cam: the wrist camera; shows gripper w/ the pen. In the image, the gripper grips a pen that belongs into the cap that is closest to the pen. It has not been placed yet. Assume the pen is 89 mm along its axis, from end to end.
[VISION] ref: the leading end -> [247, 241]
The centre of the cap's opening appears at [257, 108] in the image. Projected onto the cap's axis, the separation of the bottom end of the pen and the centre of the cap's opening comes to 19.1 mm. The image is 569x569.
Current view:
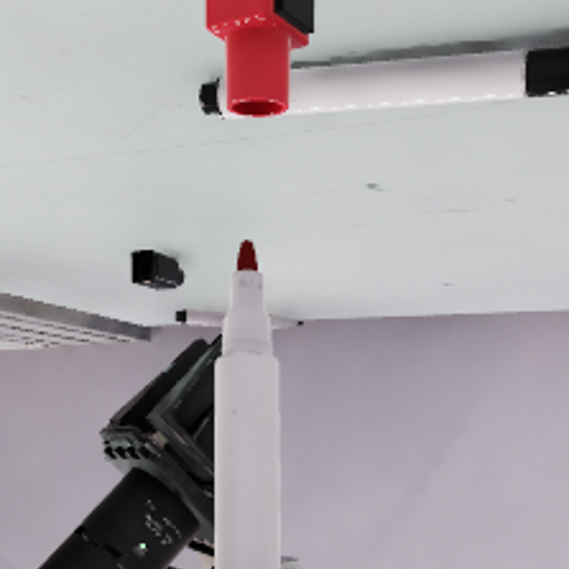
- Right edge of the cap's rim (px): [283, 108]
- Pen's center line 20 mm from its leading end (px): [247, 373]
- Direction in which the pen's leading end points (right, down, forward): [0.00, -0.99, 0.15]
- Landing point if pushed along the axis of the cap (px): [247, 108]
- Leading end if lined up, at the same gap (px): [257, 241]
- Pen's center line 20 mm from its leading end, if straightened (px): [246, 378]

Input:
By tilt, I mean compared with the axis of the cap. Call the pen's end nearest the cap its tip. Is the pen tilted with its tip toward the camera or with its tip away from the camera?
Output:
It's tilted 13° with its tip away from the camera.

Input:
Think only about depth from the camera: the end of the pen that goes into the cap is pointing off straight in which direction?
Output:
Away from the camera

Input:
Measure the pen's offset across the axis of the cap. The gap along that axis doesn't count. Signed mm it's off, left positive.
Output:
1.5 mm
